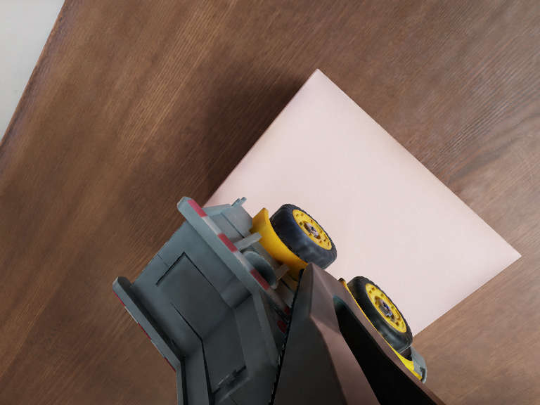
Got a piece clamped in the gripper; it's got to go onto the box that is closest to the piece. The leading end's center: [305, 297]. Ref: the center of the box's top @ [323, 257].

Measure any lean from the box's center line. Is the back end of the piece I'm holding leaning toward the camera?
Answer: Yes.

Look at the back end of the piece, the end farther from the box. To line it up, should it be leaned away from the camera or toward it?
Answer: Away

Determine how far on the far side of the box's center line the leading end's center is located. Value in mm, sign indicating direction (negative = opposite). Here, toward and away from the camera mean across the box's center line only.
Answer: -14.3

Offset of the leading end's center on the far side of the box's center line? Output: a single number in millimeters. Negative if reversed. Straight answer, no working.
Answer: -14.3

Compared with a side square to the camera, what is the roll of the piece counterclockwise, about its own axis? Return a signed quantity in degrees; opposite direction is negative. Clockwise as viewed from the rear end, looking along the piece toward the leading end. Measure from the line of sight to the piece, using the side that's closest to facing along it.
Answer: -14

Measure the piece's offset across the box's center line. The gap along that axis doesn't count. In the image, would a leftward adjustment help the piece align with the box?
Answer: No

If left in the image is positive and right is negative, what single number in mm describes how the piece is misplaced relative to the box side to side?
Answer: +8.5 mm

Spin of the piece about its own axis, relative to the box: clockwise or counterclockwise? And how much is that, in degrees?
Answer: 1 degree clockwise

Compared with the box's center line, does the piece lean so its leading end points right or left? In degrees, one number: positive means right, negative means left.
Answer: 11

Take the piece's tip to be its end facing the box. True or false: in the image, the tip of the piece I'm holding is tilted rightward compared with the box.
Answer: True

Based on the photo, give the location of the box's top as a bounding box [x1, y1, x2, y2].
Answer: [159, 66, 523, 401]

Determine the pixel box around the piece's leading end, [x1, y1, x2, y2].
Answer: [229, 212, 397, 376]

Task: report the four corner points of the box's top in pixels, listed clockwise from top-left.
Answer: [317, 66], [523, 256], [328, 401], [159, 257]

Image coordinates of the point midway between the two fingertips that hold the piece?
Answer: [269, 321]

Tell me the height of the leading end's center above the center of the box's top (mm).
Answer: 79.3

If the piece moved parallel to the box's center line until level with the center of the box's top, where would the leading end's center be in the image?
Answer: [312, 237]

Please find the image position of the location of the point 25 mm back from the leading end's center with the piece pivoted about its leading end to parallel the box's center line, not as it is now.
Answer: [301, 330]

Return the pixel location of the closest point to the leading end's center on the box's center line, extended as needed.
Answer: [321, 325]
